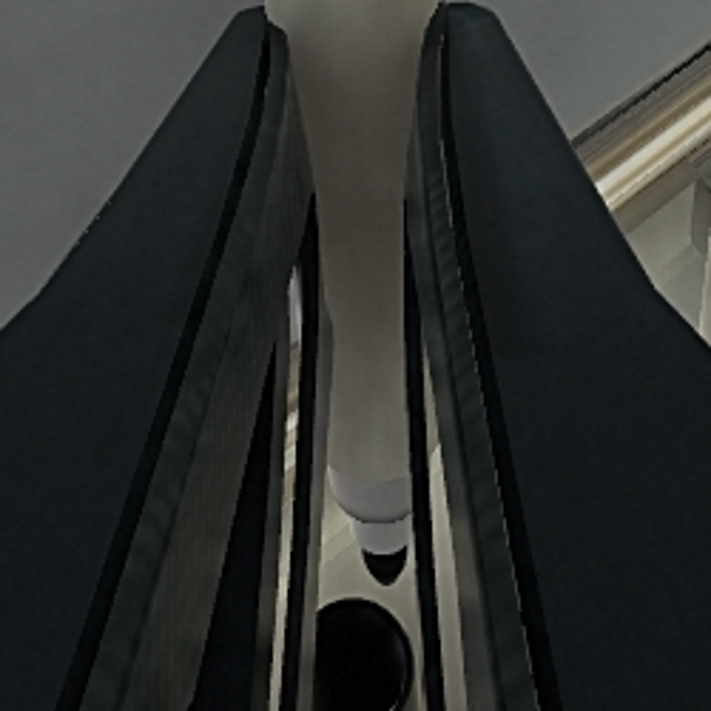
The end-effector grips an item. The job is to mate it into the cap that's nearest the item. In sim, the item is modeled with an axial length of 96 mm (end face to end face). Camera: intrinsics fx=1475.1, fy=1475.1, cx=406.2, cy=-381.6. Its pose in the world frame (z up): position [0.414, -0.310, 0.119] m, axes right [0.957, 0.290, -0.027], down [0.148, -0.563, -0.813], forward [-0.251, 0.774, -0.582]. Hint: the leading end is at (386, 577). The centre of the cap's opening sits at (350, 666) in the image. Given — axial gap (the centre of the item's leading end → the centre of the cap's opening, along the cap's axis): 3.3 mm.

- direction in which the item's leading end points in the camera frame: [0.03, 0.90, 0.44]
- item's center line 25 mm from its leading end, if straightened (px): (374, 431)
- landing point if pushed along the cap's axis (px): (388, 594)
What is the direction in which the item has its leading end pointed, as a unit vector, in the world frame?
[0.05, -0.16, -0.99]
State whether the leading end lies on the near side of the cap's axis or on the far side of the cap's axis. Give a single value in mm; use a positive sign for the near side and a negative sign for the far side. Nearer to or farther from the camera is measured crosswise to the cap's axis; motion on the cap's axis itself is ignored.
-5
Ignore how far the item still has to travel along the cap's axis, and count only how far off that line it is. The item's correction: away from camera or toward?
Toward the camera.
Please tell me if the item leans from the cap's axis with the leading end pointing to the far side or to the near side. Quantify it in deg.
10° to the near side
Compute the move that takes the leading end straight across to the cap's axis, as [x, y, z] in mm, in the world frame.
[-1.4, -5.9, 0.0]
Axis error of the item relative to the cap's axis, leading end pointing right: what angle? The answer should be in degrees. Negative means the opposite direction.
-1
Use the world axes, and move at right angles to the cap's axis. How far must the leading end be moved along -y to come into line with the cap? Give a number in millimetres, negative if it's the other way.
6
